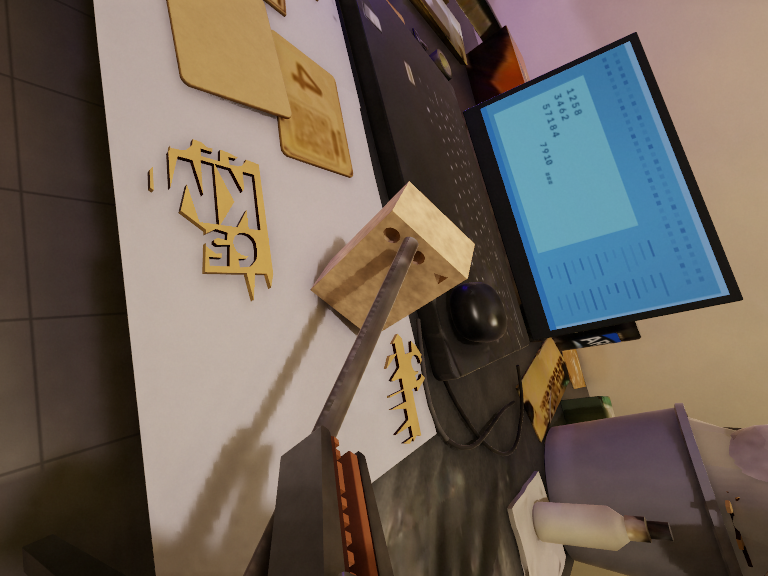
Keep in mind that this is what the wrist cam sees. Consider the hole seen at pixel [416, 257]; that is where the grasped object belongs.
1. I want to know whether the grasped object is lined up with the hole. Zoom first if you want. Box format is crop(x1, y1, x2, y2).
crop(360, 190, 480, 310)
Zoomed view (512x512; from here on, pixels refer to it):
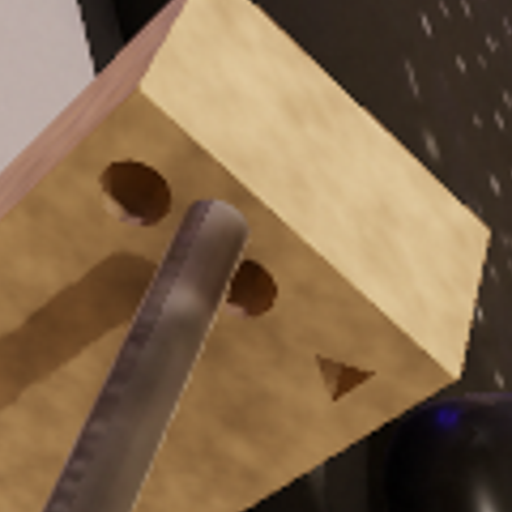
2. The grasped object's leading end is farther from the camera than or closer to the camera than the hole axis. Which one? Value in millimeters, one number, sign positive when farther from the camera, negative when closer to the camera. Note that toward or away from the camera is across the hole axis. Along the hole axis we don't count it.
-10.2
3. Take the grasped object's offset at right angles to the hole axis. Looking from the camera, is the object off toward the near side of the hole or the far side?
Near side
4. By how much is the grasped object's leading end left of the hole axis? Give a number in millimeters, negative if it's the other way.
5.2
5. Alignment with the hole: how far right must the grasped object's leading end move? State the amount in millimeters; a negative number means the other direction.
5.2
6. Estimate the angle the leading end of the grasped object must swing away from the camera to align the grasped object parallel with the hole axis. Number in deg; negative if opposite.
8
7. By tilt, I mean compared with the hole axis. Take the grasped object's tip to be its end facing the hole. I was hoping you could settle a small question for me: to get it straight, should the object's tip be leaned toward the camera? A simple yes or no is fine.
No
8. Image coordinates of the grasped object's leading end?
[216, 226]
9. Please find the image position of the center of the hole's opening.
[239, 287]
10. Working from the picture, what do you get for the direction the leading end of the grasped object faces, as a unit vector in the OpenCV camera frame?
[0.34, -0.73, 0.60]
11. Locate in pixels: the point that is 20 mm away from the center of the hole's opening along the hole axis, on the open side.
[197, 394]
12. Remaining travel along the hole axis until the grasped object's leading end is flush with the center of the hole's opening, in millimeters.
4.2 mm
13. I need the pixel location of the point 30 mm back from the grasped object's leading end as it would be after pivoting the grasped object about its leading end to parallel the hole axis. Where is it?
[141, 395]
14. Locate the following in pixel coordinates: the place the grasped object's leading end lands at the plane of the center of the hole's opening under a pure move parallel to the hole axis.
[225, 205]
